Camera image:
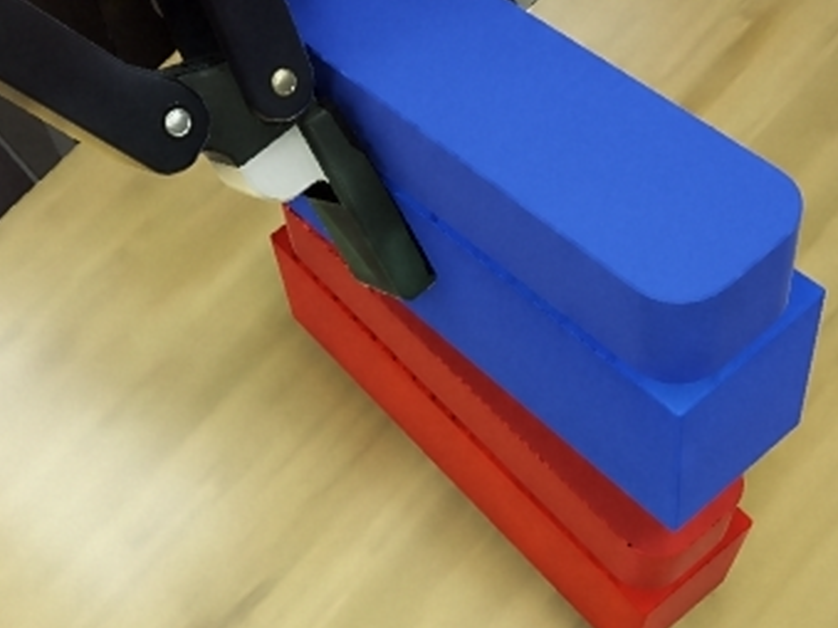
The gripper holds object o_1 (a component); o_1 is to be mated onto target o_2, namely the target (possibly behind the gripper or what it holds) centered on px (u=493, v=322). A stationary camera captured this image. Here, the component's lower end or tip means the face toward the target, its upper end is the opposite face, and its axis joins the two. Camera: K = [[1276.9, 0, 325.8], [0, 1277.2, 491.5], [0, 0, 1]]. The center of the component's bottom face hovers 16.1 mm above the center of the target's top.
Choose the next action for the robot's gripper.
Tilt the component's upper end 5 degrees right and 6 degrees closer to the camera, pivoting on its lower end. Then slide it straight on.

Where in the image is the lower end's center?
(492, 281)

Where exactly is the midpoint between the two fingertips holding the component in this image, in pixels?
(473, 213)

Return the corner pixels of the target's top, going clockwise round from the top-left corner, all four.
(260, 185), (359, 111), (765, 482), (656, 576)

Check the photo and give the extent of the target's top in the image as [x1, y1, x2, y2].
[260, 111, 765, 576]

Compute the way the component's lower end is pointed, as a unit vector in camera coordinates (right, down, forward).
[0.21, 0.48, 0.85]

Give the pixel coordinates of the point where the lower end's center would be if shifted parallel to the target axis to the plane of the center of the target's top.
(492, 322)

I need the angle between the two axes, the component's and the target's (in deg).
8
